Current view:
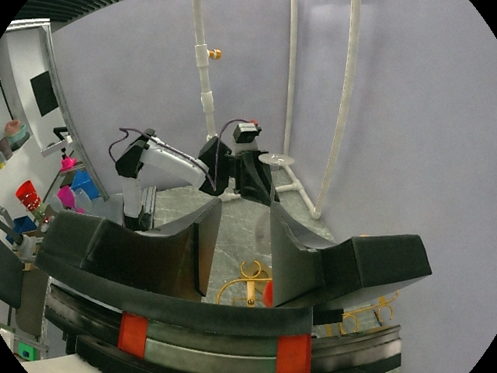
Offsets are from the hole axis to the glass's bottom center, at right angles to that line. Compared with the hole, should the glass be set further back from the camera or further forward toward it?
Further back
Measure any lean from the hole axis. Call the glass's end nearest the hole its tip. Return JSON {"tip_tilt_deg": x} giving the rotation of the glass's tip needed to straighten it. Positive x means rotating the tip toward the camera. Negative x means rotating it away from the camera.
{"tip_tilt_deg": -18}
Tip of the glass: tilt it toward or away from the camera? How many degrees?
Away, 18°
